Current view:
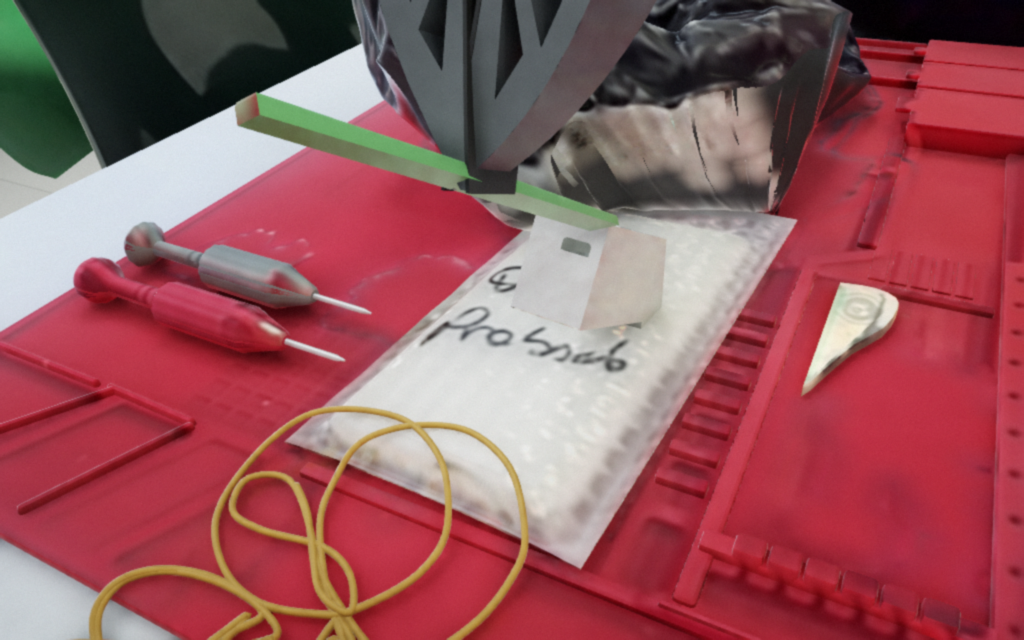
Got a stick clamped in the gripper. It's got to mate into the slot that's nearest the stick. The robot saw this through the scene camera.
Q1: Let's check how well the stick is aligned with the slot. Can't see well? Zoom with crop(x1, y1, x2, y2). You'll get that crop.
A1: crop(530, 140, 690, 300)
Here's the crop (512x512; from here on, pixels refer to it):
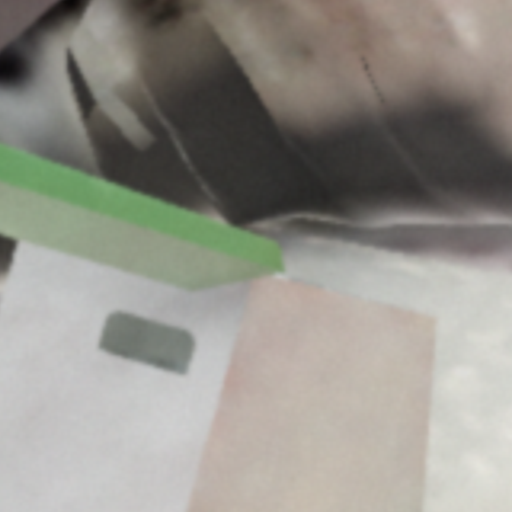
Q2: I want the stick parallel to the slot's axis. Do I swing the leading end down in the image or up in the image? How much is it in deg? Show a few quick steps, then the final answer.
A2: Leading end at (243, 264)
30 mm back along its center line: (112, 222)
If it were straight, that would be at (105, 229)
The difference has a component of 7.3 px up in the image
At about 15.56 px/mm, that's 7.3 / 15.56 = 0.5 mm
Its tail end leans asin(0.5 / 30) = 1° that way, so its leading end points down in the image
=> Up, 1°
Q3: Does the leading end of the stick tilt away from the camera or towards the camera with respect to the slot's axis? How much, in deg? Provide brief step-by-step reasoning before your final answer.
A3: If it were straight, the stick would be seen about 18° from end-on
It's seen about 17° from end-on
Its tail end leans 18 - 17 = 1° towards the camera, so its leading end points away from the camera
=> Away, 1°
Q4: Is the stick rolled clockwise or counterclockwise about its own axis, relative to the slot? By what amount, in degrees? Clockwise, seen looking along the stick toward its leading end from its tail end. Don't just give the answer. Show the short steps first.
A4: Across its leading end, its midline runs from (240, 248) to (246, 281)
Matched to the slot, that would run from (248, 248) to (238, 281)
So it's rolled about 28° counterclockwise
=> Counterclockwise, 28°
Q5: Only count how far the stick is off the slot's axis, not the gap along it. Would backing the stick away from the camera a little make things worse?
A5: No
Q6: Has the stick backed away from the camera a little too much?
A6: No
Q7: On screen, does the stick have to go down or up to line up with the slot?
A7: Down
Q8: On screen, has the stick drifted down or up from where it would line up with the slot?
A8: Up
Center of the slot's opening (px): (147, 341)
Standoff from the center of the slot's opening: 1.1 mm
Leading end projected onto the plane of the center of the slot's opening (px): (247, 266)
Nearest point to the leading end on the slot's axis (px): (142, 341)
